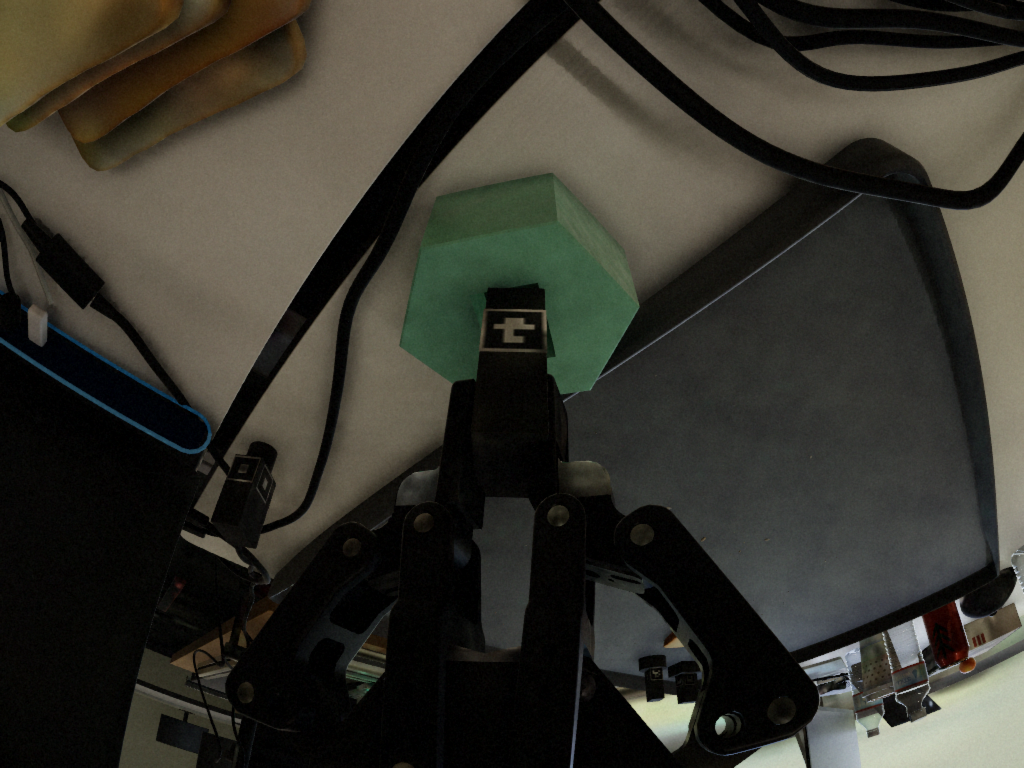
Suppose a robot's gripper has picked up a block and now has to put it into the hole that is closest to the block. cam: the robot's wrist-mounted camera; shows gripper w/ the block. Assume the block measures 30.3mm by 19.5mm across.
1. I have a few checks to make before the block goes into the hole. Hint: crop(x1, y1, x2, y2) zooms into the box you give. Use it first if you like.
crop(320, 140, 730, 550)
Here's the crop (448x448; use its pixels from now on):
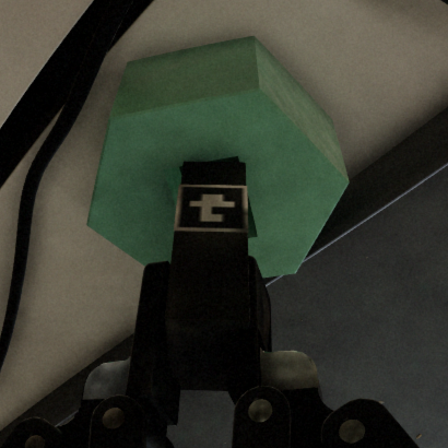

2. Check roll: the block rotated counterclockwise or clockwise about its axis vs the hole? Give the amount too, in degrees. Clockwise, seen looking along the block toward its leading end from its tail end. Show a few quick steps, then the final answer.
Across its leading end, its midline runs from (183, 185) to (244, 186)
Matched to the hole, that would run from (184, 190) to (243, 181)
So it's rolled about 14° clockwise
=> 14° clockwise

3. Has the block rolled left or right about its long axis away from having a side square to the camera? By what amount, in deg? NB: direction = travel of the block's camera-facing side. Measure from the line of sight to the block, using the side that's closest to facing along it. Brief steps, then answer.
Across its leading end, its midline runs from (183, 185) to (244, 186)
Square to the camera, that would run from (183, 184) to (244, 187)
So it's rolled about 1° left
=> 1° left

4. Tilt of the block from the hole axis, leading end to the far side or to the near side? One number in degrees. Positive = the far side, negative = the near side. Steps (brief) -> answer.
If it were straight, the block would be seen about 38° from end-on
It's seen about 38° from end-on
Its tail end leans 38 - 38 = 0°
=> 0

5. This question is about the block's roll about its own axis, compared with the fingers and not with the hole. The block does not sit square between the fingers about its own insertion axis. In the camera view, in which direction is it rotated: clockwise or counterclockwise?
Clockwise

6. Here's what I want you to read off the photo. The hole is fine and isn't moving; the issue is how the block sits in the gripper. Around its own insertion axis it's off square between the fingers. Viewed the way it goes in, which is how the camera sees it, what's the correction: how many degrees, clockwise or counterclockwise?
14 degrees counterclockwise

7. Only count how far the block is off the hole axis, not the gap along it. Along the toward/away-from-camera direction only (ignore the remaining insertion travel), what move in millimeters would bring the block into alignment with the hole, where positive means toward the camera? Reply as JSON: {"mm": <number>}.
{"mm": -8.3}

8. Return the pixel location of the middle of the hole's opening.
(212, 204)

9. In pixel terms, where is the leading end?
(214, 186)

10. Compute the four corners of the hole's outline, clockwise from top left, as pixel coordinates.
(162, 169), (238, 155), (258, 236), (190, 247)

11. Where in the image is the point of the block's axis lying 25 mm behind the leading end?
(211, 239)

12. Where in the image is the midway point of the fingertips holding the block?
(209, 281)

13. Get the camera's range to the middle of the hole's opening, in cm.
19.0 cm

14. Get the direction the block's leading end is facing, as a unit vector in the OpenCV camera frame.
[0.03, -0.72, 0.69]

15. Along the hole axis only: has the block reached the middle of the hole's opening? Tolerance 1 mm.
yes

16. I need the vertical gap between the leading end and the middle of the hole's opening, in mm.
0.5

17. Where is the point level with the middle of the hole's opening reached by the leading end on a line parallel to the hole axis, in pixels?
(214, 185)

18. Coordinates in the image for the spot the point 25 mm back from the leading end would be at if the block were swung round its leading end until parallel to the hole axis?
(212, 239)

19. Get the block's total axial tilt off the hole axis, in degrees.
0
